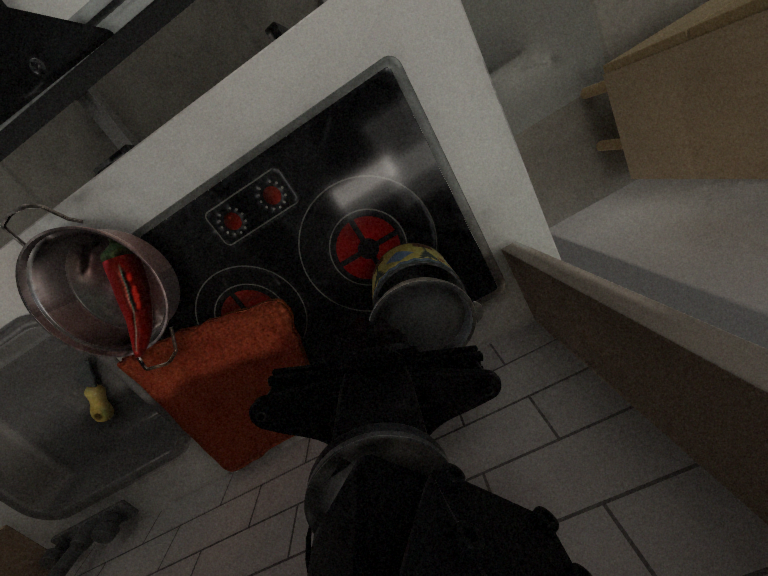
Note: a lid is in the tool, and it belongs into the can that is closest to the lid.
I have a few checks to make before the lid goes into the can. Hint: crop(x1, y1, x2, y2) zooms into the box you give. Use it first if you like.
crop(320, 200, 520, 400)
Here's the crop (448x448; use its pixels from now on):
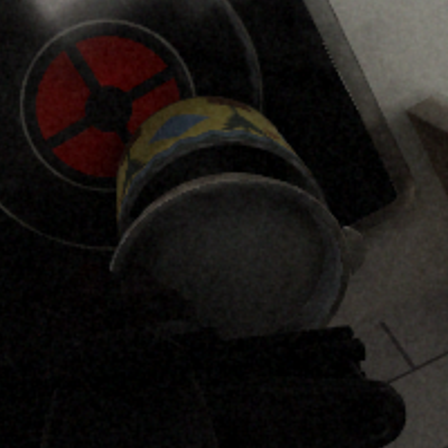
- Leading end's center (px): (223, 264)
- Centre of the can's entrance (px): (225, 241)
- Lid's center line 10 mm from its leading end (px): (230, 286)
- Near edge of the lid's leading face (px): (193, 178)
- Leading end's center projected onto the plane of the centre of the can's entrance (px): (217, 245)
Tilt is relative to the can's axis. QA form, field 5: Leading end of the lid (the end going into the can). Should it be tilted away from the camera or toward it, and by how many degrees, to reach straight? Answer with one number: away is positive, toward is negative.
9°
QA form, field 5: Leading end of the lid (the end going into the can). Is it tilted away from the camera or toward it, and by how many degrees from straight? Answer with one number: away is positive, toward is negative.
-9°
